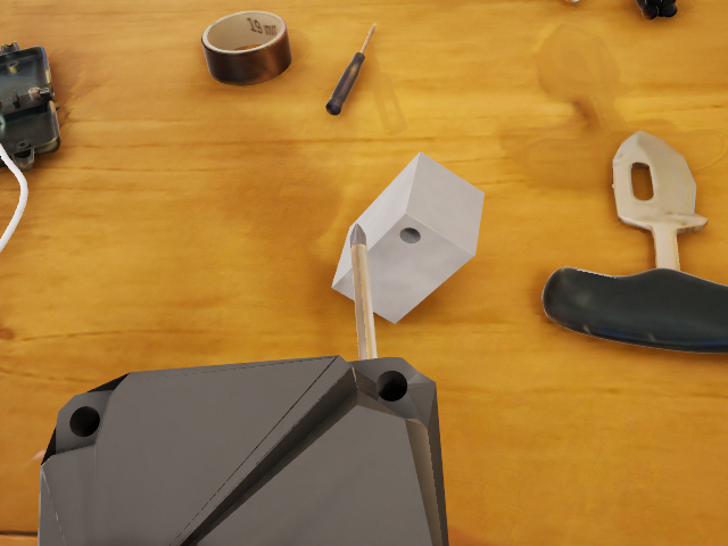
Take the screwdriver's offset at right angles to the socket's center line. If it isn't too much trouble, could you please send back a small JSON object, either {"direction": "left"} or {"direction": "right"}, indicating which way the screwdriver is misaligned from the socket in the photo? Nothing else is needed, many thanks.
{"direction": "left"}
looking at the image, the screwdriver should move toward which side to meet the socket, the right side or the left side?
the right side
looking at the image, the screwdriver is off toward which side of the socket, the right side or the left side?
the left side
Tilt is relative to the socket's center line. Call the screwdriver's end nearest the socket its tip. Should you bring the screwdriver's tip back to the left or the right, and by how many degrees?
The right, 16.2°
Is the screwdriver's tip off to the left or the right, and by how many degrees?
The left, 16.2°
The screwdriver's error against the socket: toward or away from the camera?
Toward
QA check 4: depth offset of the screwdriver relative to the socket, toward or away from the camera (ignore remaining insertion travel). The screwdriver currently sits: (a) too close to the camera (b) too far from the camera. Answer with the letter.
a
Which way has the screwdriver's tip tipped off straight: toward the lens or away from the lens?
Toward the lens, by 5.1°.
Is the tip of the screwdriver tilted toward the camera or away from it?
toward
